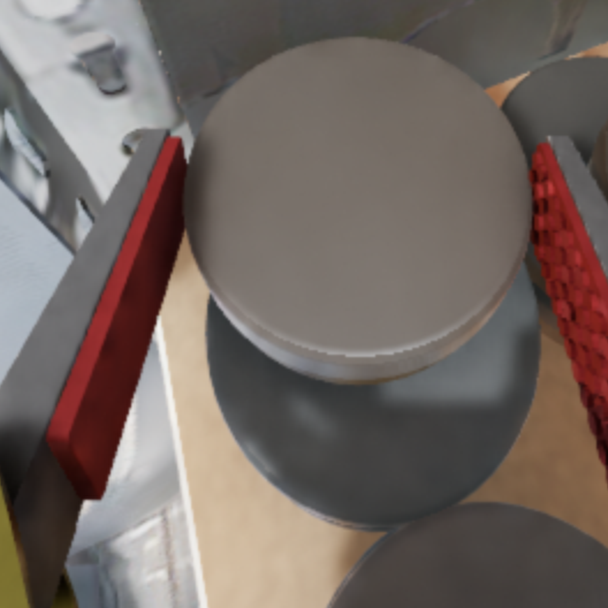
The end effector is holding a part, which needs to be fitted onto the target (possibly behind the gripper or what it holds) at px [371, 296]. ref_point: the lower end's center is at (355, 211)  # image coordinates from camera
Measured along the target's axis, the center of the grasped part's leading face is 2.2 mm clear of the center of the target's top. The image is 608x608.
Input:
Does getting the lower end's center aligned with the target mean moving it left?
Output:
no
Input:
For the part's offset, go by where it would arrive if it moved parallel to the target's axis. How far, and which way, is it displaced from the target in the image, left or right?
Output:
4.3 mm left
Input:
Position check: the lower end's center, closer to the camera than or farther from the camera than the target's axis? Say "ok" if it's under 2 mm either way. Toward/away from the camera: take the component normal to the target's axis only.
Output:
farther
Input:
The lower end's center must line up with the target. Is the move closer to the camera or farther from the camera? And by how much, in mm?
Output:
19.7 mm closer
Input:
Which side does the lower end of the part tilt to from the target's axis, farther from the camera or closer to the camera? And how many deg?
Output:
0.2° closer
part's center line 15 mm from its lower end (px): (356, 183)
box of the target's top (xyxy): [205, 150, 539, 520]
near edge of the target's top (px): (369, 523)
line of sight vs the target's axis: 17.1°
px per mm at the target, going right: 4.2
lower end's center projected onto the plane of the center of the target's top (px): (355, 214)
